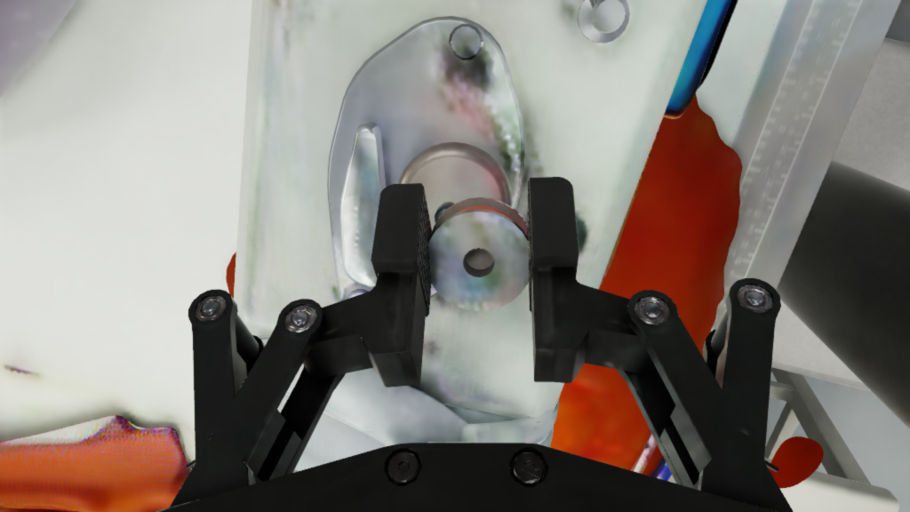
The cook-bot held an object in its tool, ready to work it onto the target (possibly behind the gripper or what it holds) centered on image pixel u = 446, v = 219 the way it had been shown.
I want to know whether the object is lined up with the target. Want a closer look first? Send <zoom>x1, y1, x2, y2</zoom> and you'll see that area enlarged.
<zoom>380, 170, 540, 330</zoom>
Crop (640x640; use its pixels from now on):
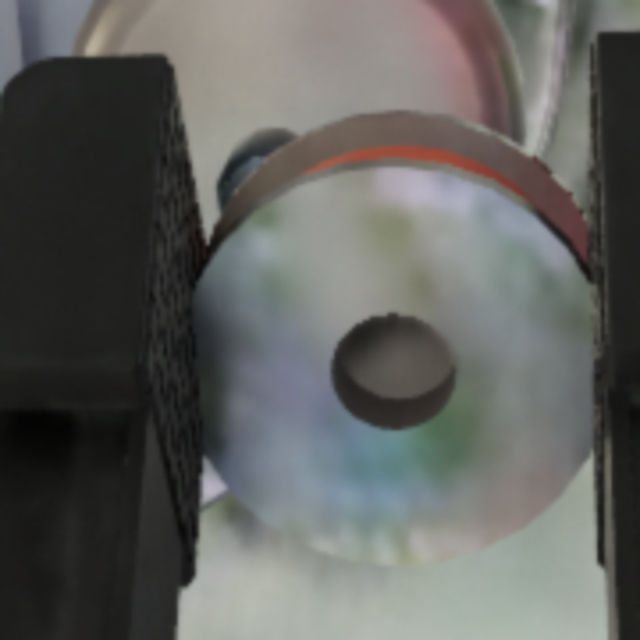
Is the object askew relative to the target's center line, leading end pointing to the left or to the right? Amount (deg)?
1° left
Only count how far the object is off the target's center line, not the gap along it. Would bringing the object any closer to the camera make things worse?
No
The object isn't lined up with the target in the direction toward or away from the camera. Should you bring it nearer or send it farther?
Nearer
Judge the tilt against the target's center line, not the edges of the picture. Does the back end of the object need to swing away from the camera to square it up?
No
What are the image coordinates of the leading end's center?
(402, 307)
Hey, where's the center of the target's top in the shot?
(264, 198)
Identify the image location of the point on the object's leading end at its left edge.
(200, 260)
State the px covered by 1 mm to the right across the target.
18.3
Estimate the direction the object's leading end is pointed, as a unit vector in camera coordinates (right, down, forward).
[0.08, -0.39, 0.92]
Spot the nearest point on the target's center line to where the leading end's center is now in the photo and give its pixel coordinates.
(248, 244)
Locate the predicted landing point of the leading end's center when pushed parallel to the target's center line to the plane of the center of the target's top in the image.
(409, 258)
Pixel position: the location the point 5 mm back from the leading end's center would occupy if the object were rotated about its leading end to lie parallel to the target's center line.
(398, 340)
